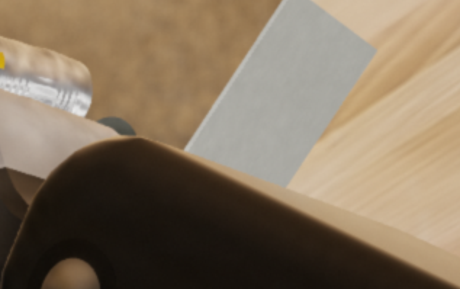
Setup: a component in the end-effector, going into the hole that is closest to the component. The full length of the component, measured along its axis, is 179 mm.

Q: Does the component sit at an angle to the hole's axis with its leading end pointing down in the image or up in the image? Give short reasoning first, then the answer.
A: Leading end at (65, 95)
10 mm back along its center line: (0, 77)
If it were straight, that would be at (4, 65)
The difference has a component of 12.7 px down in the image
At about 10.26 px/mm, that's 12.7 / 10.26 = 1.2 mm
Its tail end leans asin(1.2 / 10) = 7° that way, so its leading end points up in the image
Final answer: Up
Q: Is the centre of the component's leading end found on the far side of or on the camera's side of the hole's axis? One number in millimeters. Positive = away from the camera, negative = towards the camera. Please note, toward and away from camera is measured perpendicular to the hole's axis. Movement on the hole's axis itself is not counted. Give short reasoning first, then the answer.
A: Leading end at (65, 95), hole at (105, 154)
Gap along the axis ≈ 34.6 mm
Pushed straight in, it lands at (233, 177)
Its miss has a component of 126.2 px towards the camera
Scale that way ≈ 6.41 px/mm
Offset = 126.2 / 6.41 = 19.7 mm
Final answer: -19.7
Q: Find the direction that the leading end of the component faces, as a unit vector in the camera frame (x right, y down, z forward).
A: [0.66, 0.21, 0.73]
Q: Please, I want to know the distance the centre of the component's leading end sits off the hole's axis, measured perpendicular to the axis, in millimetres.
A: 20.1
